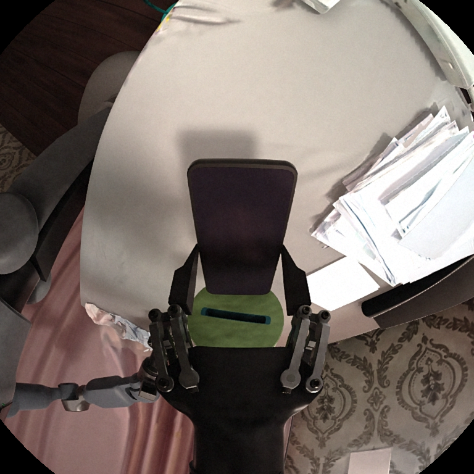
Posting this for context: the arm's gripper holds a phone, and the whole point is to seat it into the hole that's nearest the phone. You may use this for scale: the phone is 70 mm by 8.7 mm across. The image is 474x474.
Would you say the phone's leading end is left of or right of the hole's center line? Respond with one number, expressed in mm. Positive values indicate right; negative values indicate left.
+4

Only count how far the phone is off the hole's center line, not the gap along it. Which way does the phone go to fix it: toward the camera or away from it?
Toward the camera, 20 mm.

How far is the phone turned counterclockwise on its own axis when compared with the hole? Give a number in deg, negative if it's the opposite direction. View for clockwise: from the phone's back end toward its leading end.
+8.6

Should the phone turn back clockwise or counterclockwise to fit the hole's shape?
clockwise

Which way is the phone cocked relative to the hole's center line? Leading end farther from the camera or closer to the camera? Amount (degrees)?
0.6° farther

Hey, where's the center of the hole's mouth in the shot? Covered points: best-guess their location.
(235, 316)

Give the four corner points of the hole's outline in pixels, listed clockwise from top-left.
(206, 308), (266, 316), (265, 323), (204, 315)

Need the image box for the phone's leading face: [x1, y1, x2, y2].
[210, 288, 265, 295]

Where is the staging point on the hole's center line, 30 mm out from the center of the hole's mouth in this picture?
(234, 304)

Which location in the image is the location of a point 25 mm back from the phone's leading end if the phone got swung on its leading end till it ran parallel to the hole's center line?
(238, 280)

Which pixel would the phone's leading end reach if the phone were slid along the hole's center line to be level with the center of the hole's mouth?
(238, 301)
